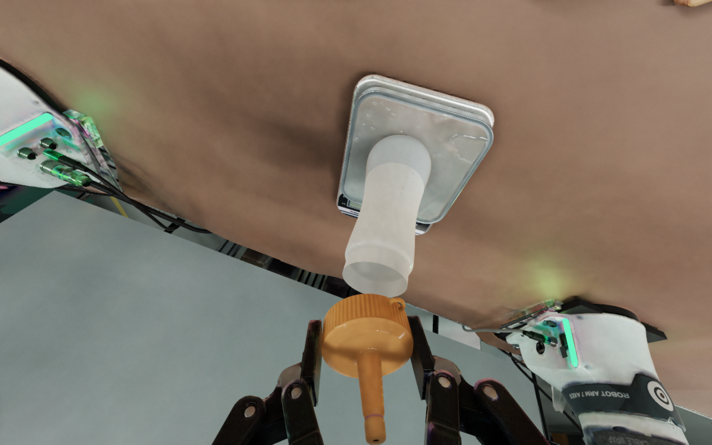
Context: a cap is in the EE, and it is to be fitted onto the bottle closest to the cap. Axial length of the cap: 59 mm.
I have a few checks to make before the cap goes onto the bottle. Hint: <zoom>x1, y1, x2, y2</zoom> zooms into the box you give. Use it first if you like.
<zoom>230, 135, 540, 445</zoom>
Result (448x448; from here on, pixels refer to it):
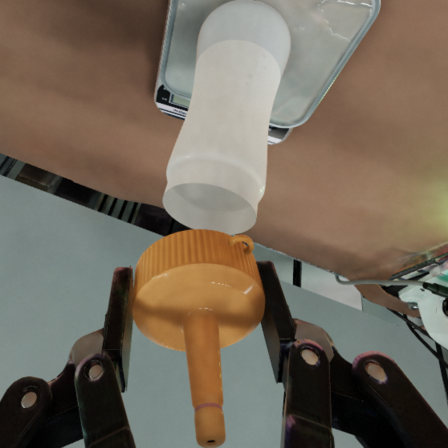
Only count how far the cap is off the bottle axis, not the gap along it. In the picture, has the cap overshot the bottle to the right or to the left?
It has overshot to the right.
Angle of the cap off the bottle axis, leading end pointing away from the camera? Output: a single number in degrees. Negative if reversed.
22
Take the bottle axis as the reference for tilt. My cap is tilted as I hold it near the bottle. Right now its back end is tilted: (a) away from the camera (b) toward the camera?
b
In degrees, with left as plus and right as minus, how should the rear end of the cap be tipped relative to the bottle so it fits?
+14°
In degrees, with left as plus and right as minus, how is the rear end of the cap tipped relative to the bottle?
-14°
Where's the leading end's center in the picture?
(196, 274)
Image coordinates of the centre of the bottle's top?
(212, 188)
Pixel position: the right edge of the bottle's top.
(260, 200)
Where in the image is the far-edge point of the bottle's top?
(207, 212)
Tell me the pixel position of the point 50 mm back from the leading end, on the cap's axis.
(208, 406)
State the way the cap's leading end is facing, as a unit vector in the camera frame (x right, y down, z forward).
[-0.04, -0.46, 0.89]
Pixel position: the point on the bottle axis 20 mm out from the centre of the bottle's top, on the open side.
(205, 222)
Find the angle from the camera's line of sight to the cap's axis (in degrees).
50°
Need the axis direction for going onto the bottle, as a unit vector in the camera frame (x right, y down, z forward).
[0.24, -0.72, 0.66]
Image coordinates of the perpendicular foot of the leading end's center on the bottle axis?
(193, 274)
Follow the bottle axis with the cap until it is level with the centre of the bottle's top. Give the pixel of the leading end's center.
(214, 188)
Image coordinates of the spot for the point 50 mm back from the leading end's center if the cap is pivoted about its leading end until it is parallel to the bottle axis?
(165, 417)
